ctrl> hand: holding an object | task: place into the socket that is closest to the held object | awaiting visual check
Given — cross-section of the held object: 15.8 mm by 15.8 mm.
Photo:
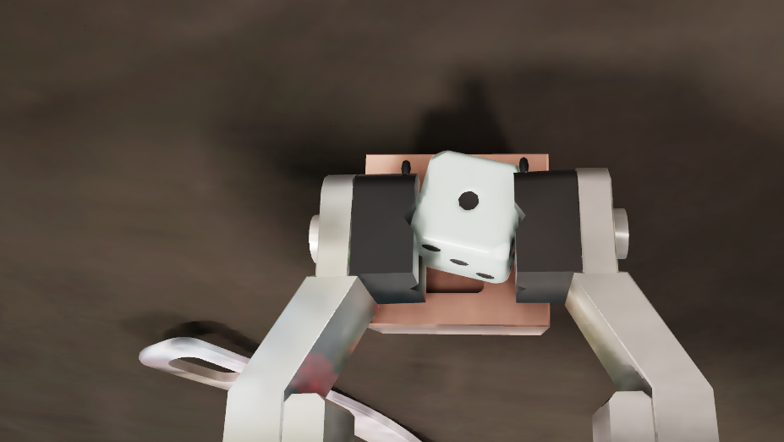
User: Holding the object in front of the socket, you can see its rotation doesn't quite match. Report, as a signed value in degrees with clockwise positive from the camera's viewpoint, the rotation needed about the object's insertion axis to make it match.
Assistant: -14 degrees
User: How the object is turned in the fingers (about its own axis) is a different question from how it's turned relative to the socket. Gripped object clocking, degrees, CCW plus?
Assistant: -15°
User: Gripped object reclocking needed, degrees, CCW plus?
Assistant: +15°
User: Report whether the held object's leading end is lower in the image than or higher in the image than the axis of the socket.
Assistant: higher
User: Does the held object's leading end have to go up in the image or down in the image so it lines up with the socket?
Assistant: down
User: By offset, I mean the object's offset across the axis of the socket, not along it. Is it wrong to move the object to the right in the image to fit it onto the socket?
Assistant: Yes
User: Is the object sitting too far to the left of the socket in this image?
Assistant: No
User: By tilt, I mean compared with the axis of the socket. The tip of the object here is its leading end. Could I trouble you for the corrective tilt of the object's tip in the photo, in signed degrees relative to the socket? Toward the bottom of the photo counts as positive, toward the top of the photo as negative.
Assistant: -9°
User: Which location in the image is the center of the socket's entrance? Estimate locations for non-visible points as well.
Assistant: x=439, y=247
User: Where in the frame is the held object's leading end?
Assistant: x=473, y=234
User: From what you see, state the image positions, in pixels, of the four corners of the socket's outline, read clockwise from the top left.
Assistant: x=395, y=203, x=484, y=203, x=484, y=293, x=392, y=292
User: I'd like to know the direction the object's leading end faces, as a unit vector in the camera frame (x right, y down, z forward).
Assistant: [0.07, 0.33, 0.94]
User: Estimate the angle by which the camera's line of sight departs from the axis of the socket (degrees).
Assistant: 11 degrees
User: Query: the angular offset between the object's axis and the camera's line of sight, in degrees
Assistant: 20 degrees
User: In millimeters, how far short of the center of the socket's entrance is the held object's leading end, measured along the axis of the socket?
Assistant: Hard to tell when looking along the axis: roughly 4 to 18 mm. A look from the side would settle it.
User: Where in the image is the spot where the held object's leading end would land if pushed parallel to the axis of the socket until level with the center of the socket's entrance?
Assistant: x=474, y=242
